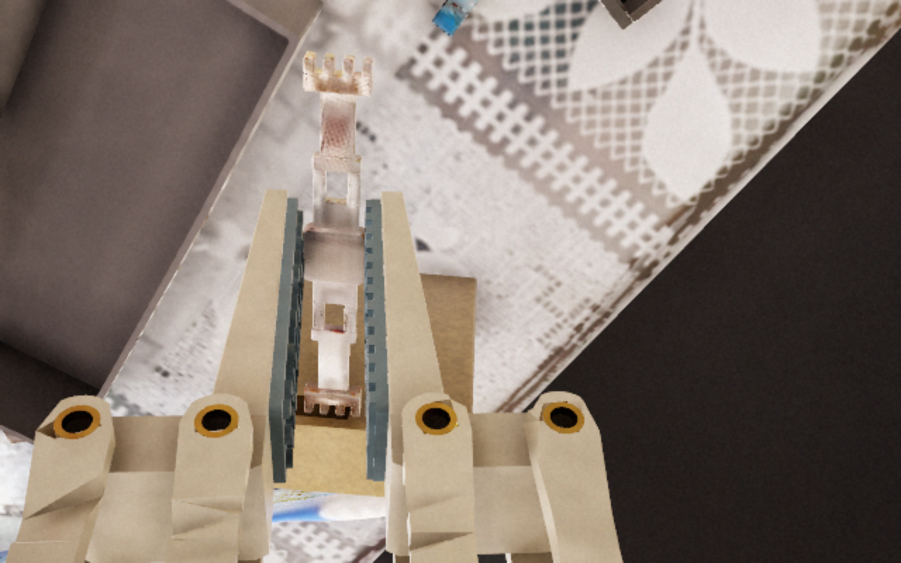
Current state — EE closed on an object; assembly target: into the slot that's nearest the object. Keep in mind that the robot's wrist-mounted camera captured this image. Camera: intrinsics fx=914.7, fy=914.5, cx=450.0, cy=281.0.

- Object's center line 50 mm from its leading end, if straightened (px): [334, 213]
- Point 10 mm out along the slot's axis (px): [314, 371]

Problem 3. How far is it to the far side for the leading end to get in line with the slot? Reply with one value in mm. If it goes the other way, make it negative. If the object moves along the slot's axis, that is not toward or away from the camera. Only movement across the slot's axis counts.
2

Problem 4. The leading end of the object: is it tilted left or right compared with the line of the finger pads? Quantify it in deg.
Left, 1 degree
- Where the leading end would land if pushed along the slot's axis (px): [332, 412]
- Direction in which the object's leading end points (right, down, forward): [-0.08, 0.86, 0.51]
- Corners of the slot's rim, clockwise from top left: [282, 393], [352, 399], [347, 419], [276, 413]
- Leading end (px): [332, 410]
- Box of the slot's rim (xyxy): [276, 393, 352, 419]

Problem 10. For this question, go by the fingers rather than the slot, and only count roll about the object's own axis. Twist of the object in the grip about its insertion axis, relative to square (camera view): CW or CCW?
CW

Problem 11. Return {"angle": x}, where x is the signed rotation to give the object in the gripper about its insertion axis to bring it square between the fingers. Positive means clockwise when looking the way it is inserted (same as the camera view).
{"angle": -8}
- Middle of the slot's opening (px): [314, 406]
